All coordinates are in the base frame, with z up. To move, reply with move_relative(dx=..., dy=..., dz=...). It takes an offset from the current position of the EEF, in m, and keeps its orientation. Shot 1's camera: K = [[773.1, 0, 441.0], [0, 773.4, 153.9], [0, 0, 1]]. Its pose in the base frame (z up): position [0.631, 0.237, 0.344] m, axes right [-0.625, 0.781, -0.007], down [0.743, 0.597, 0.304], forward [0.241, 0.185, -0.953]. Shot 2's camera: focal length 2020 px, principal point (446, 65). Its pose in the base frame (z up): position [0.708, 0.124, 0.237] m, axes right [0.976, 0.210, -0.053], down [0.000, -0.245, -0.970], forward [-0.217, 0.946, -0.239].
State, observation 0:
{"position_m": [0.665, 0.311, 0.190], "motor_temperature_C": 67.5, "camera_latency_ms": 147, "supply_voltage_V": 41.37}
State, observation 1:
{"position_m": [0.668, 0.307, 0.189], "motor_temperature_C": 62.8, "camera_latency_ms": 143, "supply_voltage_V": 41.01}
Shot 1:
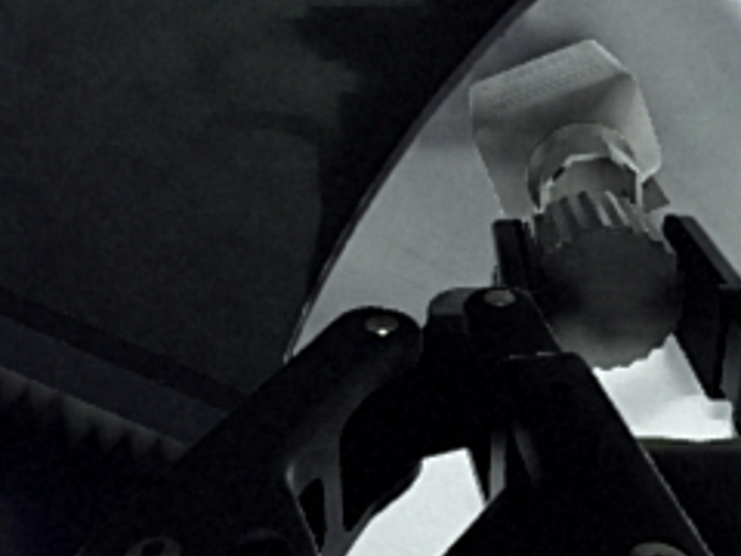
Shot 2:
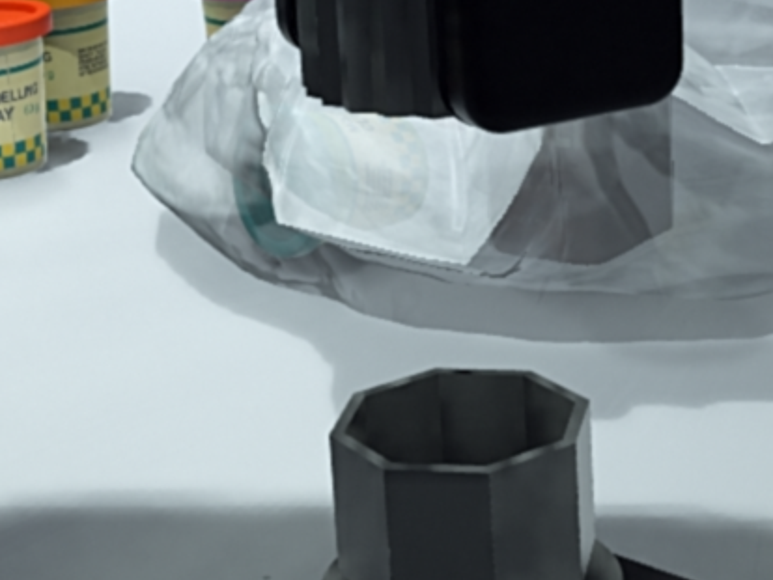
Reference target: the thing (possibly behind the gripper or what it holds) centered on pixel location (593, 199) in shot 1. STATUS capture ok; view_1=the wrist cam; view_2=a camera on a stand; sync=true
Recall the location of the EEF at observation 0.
[0.665, 0.311, 0.190]

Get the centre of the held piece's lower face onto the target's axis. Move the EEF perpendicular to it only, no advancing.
move_relative(dx=-0.005, dy=0.007, dz=0.000)
